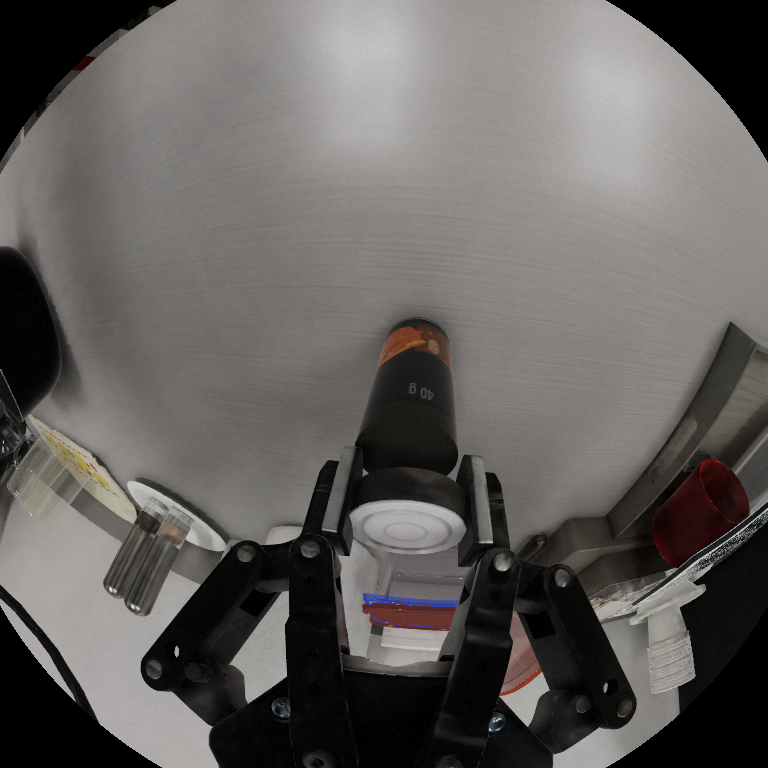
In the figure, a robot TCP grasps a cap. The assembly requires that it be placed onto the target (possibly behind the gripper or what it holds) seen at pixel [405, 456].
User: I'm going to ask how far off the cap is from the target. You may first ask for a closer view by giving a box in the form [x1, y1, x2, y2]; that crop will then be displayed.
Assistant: [280, 360, 520, 600]
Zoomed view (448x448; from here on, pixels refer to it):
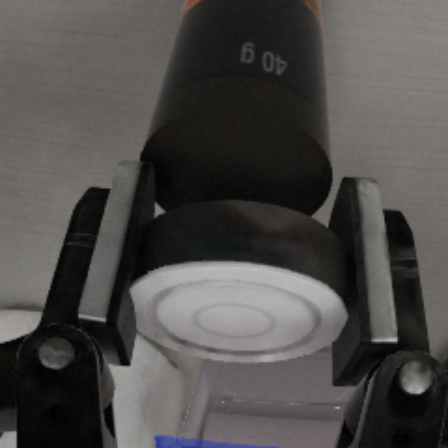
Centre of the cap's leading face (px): (239, 263)

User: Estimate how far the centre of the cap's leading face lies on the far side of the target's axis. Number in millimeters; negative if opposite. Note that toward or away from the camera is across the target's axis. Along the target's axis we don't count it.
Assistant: 3.7

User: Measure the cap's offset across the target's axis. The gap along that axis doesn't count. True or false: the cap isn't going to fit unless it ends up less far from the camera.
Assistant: True
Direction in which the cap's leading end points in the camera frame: [0.12, -0.60, 0.79]
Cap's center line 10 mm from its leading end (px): (235, 309)
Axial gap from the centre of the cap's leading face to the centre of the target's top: 17.7 mm

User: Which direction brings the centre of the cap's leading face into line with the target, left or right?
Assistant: Left

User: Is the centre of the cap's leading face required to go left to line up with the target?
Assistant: Yes
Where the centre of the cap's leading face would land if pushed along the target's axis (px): (246, 193)

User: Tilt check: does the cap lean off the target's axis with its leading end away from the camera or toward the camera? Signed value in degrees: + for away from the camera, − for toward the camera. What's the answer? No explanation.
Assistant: -1
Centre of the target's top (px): (234, 180)
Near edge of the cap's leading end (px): (248, 201)
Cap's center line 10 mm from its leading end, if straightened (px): (234, 308)
